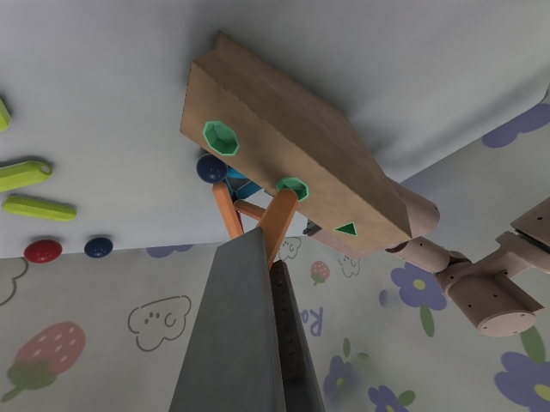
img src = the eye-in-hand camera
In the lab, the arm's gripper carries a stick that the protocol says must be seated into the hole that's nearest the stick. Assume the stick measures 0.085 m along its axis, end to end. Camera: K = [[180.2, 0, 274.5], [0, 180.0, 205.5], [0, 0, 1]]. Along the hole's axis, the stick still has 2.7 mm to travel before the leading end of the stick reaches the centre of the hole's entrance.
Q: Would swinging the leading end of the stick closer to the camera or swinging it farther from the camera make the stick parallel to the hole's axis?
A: closer

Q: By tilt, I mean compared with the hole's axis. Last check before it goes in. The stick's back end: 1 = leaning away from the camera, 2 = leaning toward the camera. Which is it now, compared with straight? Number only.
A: 2

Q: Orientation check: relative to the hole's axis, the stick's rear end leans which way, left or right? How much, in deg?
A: 6° left

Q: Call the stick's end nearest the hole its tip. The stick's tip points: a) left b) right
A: b

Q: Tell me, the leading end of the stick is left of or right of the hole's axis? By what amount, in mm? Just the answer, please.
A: 0.9 mm left

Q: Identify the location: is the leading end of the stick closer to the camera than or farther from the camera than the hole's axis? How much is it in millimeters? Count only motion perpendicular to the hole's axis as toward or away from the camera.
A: 2.3 mm farther

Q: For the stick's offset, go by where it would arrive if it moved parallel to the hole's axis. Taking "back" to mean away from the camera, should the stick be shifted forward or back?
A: forward

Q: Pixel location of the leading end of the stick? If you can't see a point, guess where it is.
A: (289, 194)

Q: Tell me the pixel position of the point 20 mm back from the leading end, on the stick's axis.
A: (280, 211)

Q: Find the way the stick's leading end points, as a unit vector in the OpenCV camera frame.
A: [0.36, -0.64, 0.68]

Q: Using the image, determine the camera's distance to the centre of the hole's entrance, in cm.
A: 13.7 cm

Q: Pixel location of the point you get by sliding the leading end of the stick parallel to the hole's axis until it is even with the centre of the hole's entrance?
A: (290, 191)
